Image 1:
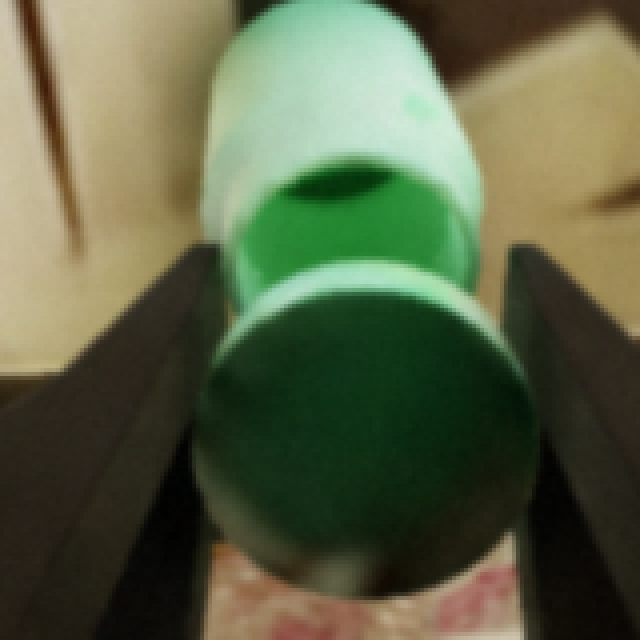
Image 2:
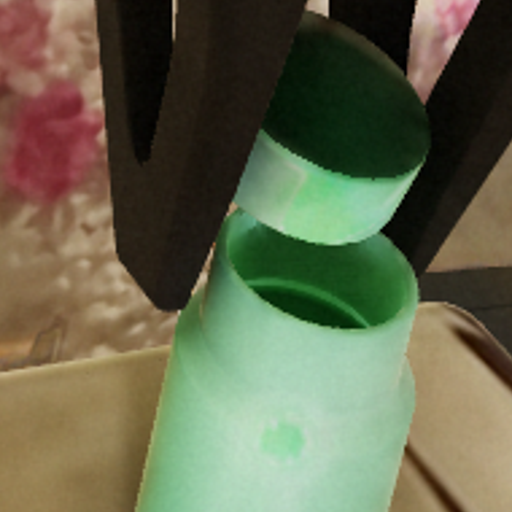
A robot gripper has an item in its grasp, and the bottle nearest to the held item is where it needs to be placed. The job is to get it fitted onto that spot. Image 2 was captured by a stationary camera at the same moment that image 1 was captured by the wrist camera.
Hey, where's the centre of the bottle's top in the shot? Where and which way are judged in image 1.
(353, 272)
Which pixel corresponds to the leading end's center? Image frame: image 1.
(365, 410)
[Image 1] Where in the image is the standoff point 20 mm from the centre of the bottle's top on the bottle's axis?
(374, 392)
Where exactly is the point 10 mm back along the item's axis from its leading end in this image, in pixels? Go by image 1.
(366, 451)
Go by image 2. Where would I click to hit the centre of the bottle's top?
(317, 258)
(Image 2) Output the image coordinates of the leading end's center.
(289, 146)
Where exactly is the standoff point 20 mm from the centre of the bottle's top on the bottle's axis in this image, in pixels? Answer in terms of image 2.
(353, 105)
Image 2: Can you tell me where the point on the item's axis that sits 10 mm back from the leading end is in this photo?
(320, 87)
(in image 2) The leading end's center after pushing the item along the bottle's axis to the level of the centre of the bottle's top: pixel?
(275, 205)
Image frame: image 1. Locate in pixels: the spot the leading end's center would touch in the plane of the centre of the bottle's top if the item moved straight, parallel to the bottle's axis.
(357, 361)
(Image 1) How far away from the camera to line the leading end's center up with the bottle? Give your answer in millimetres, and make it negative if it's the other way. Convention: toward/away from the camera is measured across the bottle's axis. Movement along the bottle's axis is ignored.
-10.3
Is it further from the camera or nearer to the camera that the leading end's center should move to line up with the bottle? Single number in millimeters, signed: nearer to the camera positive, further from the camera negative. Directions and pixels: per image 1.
10.3
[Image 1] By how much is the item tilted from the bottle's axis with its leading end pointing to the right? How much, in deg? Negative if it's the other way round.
3
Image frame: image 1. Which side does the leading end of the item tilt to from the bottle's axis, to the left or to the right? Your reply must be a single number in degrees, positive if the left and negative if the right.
-3
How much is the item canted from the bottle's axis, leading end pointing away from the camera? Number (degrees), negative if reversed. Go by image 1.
16
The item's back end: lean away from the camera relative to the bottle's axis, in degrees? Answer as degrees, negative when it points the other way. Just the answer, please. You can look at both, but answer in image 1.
-16
